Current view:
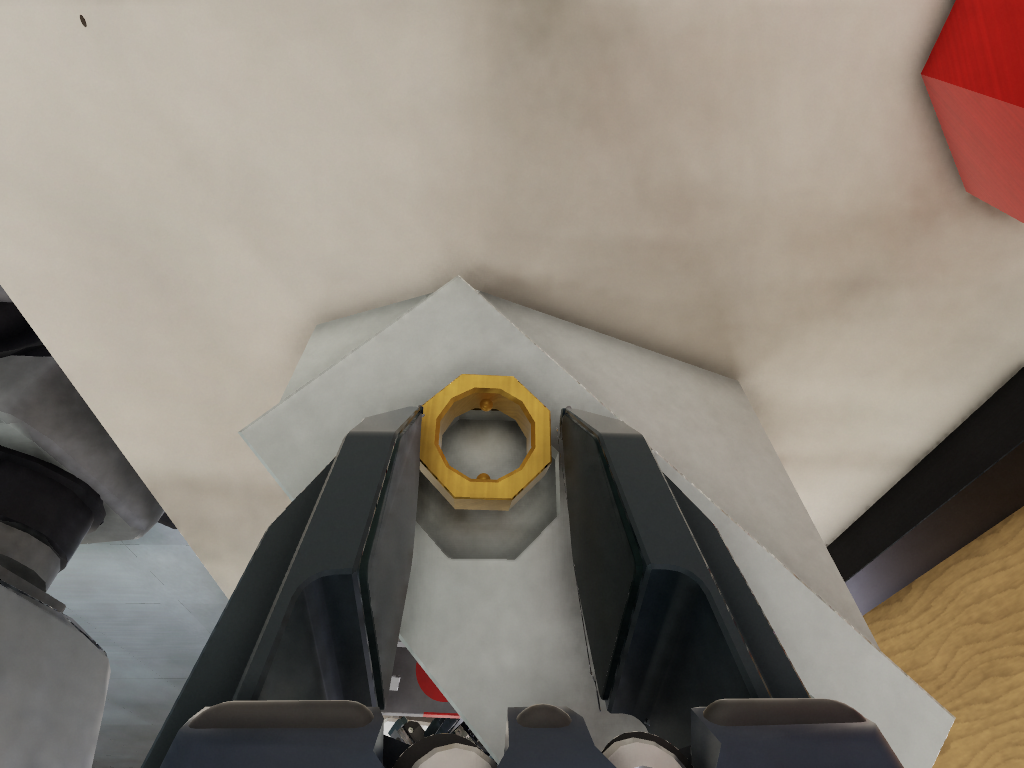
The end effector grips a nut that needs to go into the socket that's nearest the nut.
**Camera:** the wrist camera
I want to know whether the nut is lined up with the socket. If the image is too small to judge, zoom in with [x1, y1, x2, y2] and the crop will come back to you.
[300, 270, 680, 650]
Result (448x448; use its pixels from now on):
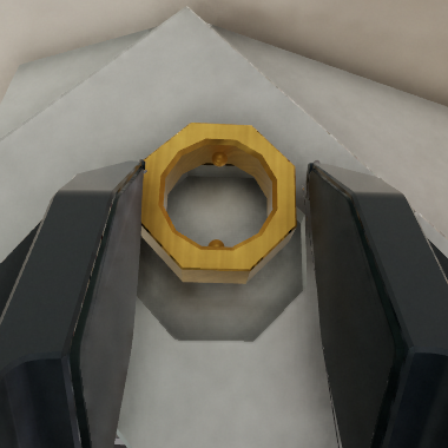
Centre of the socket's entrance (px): (217, 247)
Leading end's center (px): (217, 210)
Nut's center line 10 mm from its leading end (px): (218, 192)
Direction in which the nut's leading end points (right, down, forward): [-0.08, 0.45, 0.89]
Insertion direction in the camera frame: [-0.05, 0.44, 0.90]
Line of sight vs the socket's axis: 14.9°
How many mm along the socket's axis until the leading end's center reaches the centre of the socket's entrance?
Hard to tell from nearly end-on: roughly 0 to 12 mm. A look from the side would help.
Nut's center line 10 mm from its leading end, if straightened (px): (217, 192)
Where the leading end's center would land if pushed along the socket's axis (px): (217, 213)
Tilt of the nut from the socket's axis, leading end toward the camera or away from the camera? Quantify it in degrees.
0.4° toward
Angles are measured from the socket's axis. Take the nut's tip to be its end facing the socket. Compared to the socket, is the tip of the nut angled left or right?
Left.
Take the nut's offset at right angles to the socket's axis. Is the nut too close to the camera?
No.
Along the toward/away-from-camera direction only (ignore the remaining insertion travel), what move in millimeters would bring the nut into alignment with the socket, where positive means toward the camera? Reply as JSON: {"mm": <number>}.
{"mm": 7}
